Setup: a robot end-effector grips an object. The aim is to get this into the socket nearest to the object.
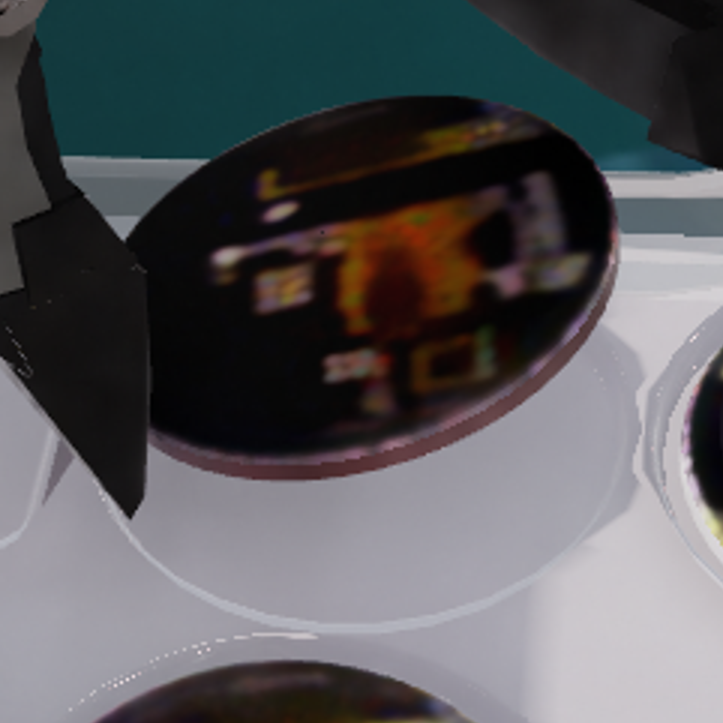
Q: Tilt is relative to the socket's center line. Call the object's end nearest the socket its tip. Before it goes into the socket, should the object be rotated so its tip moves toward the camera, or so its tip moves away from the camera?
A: It should be rotated so its tip moves away from the camera.
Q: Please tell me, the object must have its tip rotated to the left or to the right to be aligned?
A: To the left.
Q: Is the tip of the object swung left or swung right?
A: It's swung right.
